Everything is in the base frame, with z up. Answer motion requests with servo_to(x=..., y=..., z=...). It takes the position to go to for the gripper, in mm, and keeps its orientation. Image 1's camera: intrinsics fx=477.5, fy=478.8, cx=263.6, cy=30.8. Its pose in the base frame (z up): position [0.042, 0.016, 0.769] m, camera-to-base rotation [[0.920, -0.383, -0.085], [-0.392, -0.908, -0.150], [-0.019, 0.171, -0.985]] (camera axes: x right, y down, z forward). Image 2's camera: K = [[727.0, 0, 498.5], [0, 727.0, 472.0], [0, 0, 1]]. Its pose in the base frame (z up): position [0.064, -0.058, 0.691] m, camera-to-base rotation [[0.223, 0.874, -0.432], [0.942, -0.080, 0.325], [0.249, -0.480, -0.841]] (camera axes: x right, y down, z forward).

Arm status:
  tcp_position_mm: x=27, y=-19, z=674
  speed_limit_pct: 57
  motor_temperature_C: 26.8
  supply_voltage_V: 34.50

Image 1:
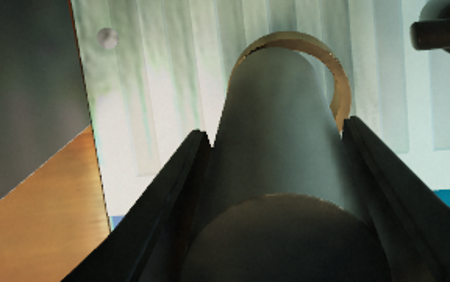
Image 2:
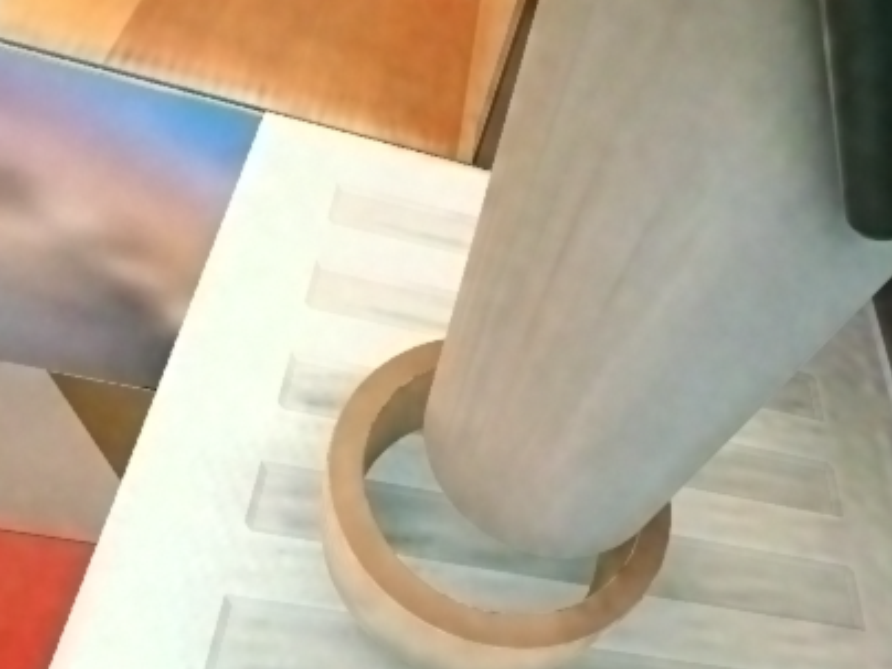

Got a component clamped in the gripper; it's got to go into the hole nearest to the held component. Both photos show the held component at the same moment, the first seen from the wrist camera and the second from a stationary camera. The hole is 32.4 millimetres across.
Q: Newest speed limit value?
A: 57%
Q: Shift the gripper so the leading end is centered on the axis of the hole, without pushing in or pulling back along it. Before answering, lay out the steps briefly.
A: Now at x=27, y=-19, z=674
Move by x=3, y=-5, z=0
x: 27 + 3 = 30
y: -19 - 5 = -24
z: 674 + 0 = 674
=> servo_to(x=30, y=-24, z=674)
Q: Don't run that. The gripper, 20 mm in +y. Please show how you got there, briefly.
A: Now at x=27, y=-19, z=674
Move by x=0, y=20, z=0
x: 27 + 0 = 27
y: -19 + 20 = 1
z: 674 + 0 = 674
=> servo_to(x=27, y=1, z=674)
